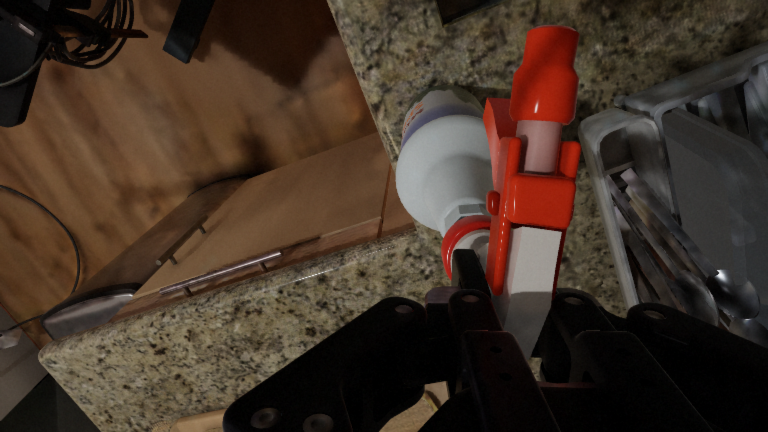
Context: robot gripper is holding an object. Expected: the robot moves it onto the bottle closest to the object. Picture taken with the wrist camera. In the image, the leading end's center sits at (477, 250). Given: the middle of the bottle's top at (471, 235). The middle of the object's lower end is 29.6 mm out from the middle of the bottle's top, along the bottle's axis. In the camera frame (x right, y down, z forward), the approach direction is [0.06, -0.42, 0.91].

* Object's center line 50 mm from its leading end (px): (499, 287)
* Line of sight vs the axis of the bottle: 28.2 degrees
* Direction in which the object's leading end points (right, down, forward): [0.06, -0.18, 0.98]
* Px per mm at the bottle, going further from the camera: 1.7
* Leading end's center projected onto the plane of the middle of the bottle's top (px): (470, 222)
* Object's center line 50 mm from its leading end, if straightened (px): (496, 320)

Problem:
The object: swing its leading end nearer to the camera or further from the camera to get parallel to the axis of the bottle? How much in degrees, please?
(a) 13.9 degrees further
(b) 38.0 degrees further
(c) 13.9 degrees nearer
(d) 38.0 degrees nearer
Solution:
c

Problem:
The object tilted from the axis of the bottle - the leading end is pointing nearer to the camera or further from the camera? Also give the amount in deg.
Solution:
Further, 13.9 degrees

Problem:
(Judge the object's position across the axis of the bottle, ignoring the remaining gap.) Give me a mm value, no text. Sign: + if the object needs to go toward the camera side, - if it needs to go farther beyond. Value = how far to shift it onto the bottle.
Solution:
-8

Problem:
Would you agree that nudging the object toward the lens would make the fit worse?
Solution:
Yes

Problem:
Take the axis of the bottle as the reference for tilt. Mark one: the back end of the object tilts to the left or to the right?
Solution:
right
